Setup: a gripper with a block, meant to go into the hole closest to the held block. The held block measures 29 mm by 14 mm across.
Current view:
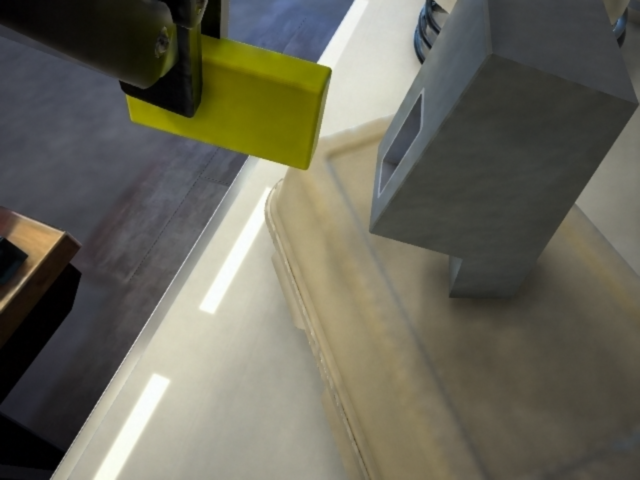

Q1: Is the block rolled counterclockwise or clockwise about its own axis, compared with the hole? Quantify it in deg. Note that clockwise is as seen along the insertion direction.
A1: 8° counterclockwise

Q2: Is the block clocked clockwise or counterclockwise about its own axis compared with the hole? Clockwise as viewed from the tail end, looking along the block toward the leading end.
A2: counterclockwise

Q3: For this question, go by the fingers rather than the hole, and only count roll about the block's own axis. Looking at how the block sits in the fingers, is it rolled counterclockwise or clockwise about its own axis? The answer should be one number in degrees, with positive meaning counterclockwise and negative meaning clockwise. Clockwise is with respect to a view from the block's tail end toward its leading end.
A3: 17

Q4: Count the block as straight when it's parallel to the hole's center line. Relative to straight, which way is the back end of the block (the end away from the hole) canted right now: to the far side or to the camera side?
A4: Far side

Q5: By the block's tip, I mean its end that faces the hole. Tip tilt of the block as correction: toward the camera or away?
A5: As correction, the tip should be tilted 9° away from the camera.

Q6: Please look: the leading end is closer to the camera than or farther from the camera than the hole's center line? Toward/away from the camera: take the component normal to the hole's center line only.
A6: closer

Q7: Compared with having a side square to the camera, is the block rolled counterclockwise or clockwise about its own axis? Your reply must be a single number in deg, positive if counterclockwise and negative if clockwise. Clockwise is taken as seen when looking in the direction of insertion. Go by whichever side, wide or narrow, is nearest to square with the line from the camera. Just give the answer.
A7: -35

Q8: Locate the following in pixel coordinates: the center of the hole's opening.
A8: [399, 146]

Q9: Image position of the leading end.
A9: [319, 122]

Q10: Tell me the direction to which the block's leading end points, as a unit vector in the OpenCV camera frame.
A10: [0.96, 0.27, -0.02]

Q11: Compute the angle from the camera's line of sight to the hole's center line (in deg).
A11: 76

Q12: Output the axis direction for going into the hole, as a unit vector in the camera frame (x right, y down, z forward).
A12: [0.96, 0.26, 0.13]

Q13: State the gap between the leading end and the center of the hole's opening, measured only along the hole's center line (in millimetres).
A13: 26

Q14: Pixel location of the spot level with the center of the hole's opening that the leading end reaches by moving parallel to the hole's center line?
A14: [402, 147]

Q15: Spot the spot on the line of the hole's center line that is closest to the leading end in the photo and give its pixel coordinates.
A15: [319, 121]
